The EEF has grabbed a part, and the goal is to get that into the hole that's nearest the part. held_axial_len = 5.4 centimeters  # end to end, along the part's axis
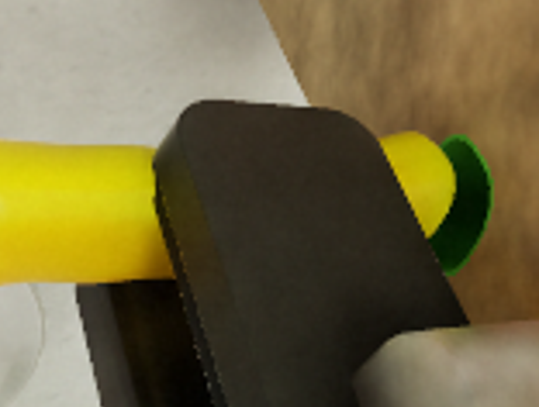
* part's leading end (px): [426, 190]
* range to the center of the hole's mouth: 11.3 cm
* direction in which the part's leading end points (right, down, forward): [0.70, 0.07, 0.71]
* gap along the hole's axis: 0.1 cm
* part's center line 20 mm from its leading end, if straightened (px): [264, 190]
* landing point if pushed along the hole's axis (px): [433, 190]
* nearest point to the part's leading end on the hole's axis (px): [443, 206]
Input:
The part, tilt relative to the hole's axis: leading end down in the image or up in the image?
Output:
up
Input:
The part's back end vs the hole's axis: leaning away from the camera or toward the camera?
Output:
toward
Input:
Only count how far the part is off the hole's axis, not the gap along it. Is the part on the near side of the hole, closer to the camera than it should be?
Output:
No
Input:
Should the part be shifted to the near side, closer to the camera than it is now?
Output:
Yes
